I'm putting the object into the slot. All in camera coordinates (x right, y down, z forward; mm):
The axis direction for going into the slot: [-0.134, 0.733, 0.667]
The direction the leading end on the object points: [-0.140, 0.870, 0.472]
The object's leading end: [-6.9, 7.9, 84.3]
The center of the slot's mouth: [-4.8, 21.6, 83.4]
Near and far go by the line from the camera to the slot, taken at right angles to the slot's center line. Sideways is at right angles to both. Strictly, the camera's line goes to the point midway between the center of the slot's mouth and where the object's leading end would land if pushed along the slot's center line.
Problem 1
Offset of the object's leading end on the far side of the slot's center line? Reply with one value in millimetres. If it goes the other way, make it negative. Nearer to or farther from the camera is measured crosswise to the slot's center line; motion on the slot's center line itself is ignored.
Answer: 10
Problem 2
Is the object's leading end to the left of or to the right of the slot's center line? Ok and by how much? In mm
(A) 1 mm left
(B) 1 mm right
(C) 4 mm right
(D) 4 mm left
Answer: D
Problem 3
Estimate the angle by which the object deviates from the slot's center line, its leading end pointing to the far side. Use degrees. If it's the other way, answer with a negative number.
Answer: -14
